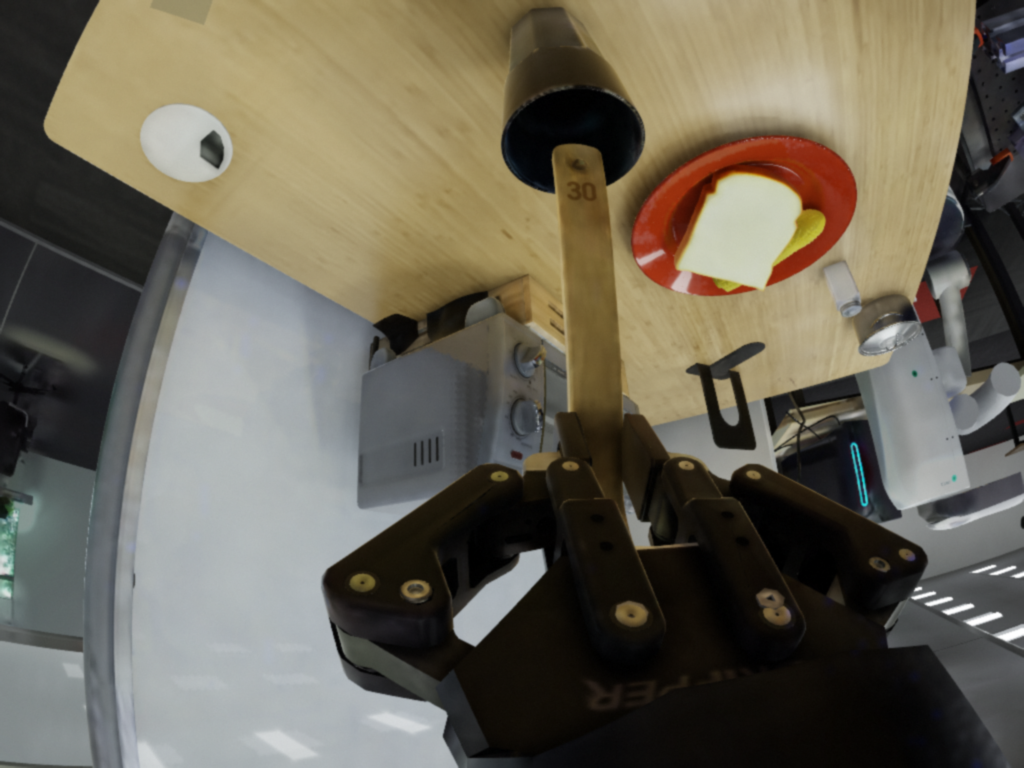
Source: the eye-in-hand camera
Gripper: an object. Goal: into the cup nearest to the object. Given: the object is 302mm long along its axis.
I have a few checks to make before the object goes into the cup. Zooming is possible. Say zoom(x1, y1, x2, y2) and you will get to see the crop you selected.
zoom(410, 0, 710, 300)
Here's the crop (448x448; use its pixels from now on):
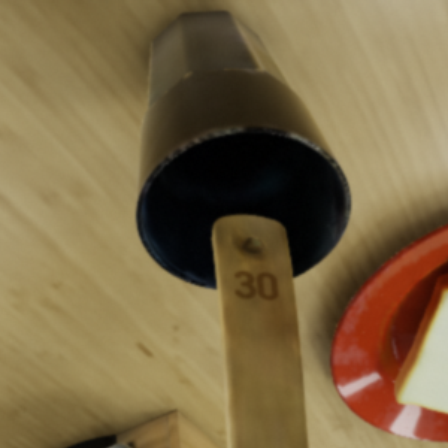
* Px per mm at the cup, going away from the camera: 2.1
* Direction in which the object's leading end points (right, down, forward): [0.01, -0.94, 0.33]
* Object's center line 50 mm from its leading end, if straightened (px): (269, 328)
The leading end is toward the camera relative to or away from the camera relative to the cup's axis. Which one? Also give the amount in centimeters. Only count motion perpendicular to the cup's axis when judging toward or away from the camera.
Toward, 0.70 cm
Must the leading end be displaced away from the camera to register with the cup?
Yes
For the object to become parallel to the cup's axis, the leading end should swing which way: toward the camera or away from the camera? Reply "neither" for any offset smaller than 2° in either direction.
Away
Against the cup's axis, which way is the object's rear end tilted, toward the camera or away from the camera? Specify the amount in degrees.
Away, 3°
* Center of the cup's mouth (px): (245, 217)
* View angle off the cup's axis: 40°
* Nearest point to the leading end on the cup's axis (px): (249, 236)
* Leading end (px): (246, 221)
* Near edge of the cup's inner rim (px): (226, 135)
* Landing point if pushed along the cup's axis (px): (242, 202)
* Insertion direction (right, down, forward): [-0.05, -0.92, 0.40]
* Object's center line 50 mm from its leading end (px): (256, 335)
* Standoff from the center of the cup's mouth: 1.11 cm
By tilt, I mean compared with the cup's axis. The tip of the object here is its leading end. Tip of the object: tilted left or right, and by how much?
Right by 5°
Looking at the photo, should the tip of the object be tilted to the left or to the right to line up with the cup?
To the left.
